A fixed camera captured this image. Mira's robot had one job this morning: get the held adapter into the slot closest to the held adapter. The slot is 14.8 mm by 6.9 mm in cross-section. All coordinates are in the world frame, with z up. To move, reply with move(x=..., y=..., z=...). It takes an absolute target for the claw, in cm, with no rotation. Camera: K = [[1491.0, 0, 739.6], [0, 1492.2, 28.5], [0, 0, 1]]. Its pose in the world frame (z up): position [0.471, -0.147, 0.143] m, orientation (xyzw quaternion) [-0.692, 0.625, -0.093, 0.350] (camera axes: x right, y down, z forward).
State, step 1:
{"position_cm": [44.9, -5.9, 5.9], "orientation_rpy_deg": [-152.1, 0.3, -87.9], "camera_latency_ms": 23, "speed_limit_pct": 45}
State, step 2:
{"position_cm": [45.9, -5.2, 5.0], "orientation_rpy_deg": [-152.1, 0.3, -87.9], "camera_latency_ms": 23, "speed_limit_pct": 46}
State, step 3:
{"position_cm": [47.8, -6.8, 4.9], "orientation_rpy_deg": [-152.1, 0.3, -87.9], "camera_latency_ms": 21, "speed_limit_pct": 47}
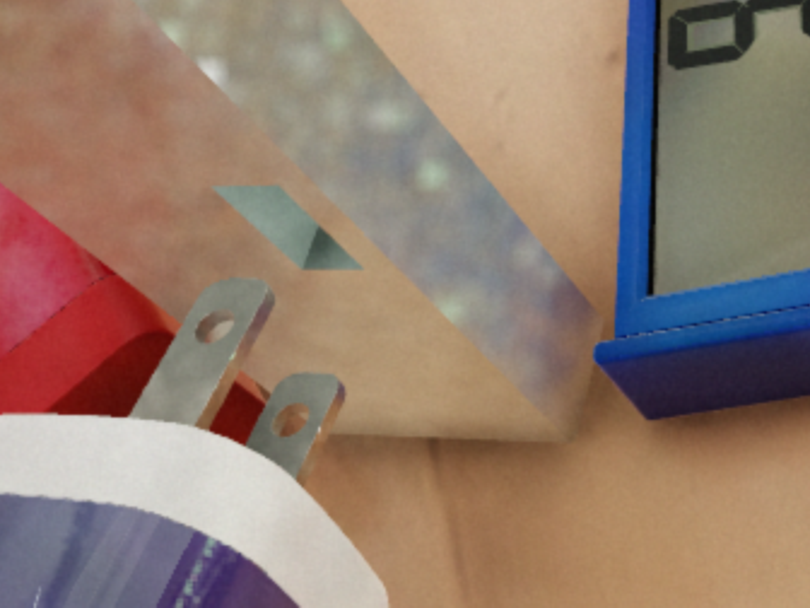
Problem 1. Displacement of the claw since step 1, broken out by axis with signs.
[2.9, -0.9, -1.0]
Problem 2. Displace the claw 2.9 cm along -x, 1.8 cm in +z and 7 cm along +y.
move(x=44.9, y=0.2, z=6.7)
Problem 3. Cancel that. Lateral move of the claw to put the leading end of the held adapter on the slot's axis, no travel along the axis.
move(x=47.8, y=-6.3, z=4.7)
